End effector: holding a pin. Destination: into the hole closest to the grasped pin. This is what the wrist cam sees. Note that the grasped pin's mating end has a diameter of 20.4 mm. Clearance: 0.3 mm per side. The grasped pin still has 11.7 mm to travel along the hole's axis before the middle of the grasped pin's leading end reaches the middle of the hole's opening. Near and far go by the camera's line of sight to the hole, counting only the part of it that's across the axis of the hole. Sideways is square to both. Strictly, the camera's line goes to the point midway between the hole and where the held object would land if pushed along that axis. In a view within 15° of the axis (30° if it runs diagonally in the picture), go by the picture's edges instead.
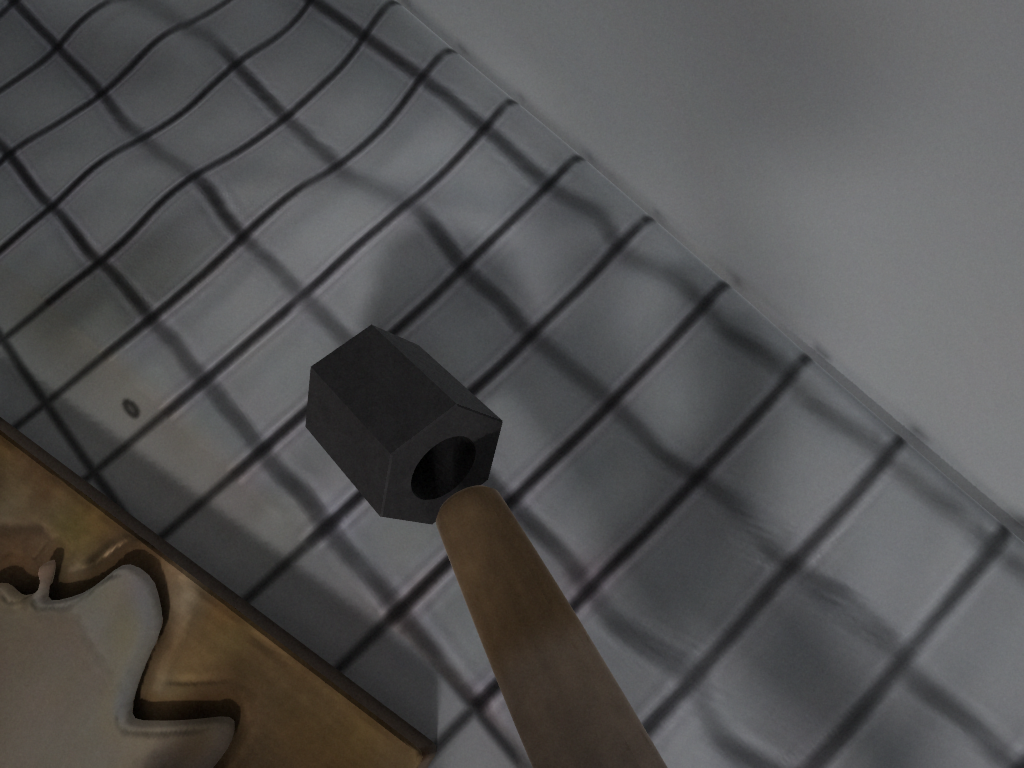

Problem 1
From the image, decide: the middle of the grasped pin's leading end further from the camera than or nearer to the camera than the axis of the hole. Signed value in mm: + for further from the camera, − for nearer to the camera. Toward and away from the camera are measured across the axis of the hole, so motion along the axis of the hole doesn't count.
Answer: 0
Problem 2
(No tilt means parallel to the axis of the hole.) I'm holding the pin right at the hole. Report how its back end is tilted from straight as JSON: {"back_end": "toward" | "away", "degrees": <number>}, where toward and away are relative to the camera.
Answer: {"back_end": "away", "degrees": 2}
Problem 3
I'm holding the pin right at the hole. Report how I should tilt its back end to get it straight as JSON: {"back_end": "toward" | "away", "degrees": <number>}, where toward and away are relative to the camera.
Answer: {"back_end": "toward", "degrees": 2}
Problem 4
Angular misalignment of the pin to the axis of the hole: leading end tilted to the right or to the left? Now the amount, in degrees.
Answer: 15° right
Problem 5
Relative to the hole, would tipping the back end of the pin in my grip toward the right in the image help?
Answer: Yes
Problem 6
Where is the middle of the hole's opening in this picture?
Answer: (444, 468)
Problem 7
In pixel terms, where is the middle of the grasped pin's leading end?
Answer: (463, 500)
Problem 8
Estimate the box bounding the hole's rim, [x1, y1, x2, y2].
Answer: [411, 436, 475, 499]
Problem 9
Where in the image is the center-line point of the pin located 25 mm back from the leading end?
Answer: (504, 582)
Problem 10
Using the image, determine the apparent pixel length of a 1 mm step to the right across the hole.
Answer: 3.7
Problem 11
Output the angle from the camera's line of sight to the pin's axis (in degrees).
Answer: 61
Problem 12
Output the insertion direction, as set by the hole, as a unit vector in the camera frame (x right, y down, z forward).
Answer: [-0.62, -0.52, 0.58]
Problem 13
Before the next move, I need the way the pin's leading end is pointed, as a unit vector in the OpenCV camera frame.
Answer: [-0.43, -0.70, 0.57]
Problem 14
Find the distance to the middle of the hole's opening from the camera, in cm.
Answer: 20.9 cm
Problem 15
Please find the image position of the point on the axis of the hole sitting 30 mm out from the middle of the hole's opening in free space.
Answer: (513, 539)
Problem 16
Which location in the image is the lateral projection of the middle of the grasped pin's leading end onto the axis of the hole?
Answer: (469, 494)
